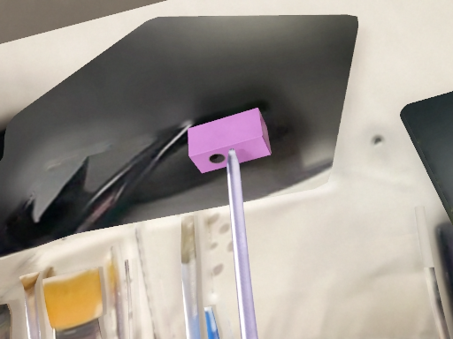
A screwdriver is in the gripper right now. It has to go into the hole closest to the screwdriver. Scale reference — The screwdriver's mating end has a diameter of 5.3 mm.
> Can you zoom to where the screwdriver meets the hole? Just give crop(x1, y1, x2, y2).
crop(180, 110, 290, 220)
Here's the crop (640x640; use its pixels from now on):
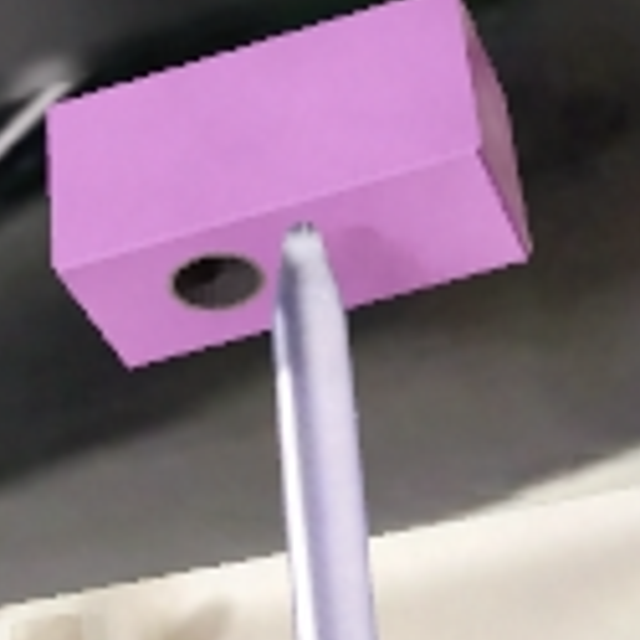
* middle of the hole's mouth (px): [216, 282]
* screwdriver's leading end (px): [301, 232]
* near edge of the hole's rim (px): [213, 256]
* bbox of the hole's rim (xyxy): [172, 256, 260, 308]
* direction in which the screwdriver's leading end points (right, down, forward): [-0.07, -0.83, 0.55]
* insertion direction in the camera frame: [-0.08, -0.82, 0.56]
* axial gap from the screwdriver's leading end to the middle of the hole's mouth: 0.0039 m
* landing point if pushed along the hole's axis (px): [296, 188]
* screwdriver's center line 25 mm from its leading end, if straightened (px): [333, 536]

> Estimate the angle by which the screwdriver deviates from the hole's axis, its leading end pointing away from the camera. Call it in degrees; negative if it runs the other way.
-1

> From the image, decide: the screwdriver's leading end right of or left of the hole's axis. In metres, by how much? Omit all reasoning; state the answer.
right, 0.0066 m

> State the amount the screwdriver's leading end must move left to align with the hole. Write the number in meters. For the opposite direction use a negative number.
0.0066

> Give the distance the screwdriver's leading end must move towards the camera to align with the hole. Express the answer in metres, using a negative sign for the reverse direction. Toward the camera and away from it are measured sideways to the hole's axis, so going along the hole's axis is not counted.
-0.0105
